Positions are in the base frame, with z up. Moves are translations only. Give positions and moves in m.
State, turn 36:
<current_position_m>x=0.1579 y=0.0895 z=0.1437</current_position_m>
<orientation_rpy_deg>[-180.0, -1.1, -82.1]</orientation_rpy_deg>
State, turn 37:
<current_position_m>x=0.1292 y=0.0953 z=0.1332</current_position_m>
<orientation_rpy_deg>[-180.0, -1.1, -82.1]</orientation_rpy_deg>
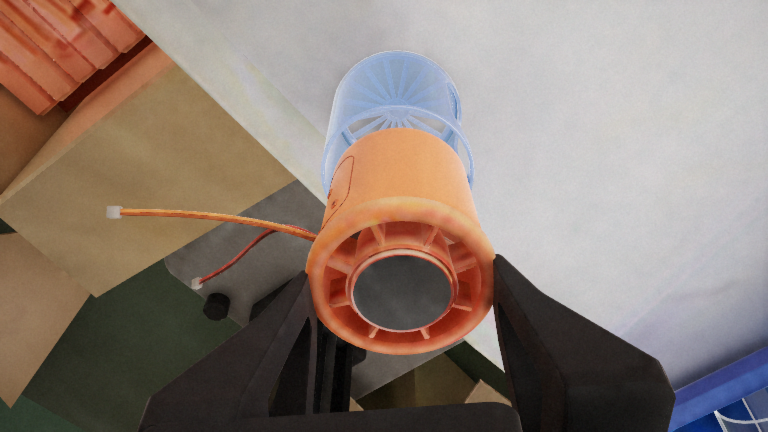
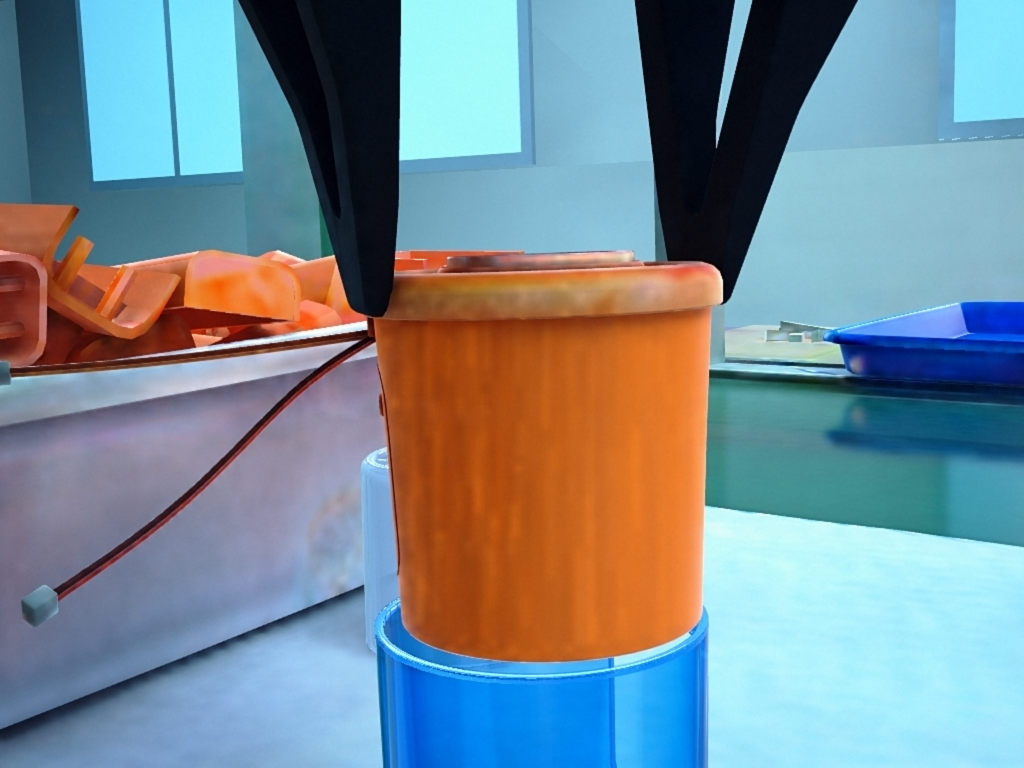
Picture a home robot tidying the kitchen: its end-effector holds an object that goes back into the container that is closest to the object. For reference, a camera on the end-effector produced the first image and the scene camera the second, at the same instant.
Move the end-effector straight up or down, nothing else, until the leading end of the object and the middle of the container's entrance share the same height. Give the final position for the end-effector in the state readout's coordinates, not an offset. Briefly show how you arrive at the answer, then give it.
Now at x=0.1292 y=0.0953 z=0.1332
Move by x=0.0000 y=0.0000 z=-0.0017
x: 0.1292 + 0.0000 = 0.1292
y: 0.0953 + 0.0000 = 0.0953
z: 0.1332 - 0.0017 = 0.1315
Final answer: x=0.1292 y=0.0953 z=0.1315
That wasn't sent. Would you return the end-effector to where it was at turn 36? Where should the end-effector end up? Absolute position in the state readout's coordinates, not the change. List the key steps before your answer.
Now at x=0.1292 y=0.0953 z=0.1332
Move by x=0.0287 y=-0.0058 z=0.0105
x: 0.1292 + 0.0287 = 0.1579
y: 0.0953 - 0.0058 = 0.0895
z: 0.1332 + 0.0105 = 0.1437
Final answer: x=0.1579 y=0.0895 z=0.1437
